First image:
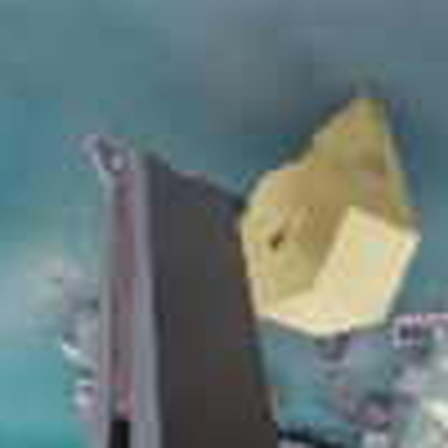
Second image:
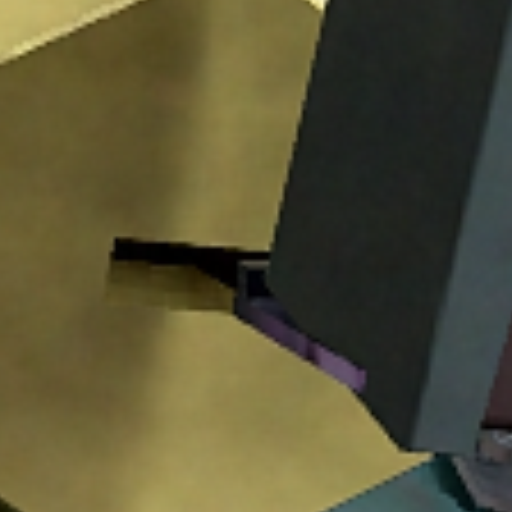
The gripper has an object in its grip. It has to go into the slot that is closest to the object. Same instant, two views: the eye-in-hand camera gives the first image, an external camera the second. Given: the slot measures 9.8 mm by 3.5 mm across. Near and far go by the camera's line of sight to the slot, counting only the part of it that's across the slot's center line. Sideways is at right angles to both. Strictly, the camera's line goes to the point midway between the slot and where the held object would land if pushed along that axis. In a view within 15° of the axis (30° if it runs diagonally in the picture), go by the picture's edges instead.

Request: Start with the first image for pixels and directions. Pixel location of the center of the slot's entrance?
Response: (286, 230)

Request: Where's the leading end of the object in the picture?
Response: (231, 219)

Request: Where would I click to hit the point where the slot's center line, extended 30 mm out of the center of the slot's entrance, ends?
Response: (164, 179)

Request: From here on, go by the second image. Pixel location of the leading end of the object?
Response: (320, 288)

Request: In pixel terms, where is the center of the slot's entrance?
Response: (195, 278)

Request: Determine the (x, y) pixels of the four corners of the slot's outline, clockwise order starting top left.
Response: (112, 237), (288, 253), (277, 317), (102, 303)

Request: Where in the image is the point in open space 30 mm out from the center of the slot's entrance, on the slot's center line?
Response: (417, 414)

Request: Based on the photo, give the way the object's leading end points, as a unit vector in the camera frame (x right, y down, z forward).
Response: [-0.43, -0.16, 0.89]

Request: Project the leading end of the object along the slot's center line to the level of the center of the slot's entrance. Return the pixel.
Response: (218, 229)

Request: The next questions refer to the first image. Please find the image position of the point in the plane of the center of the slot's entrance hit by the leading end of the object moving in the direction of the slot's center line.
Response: (287, 242)

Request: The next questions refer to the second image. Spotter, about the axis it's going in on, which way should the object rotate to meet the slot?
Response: Clockwise

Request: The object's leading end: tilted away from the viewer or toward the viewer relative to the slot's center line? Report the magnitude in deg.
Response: away, 1°

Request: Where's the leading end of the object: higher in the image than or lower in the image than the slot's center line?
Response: higher

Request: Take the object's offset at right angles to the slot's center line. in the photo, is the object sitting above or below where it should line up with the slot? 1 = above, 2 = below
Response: 1
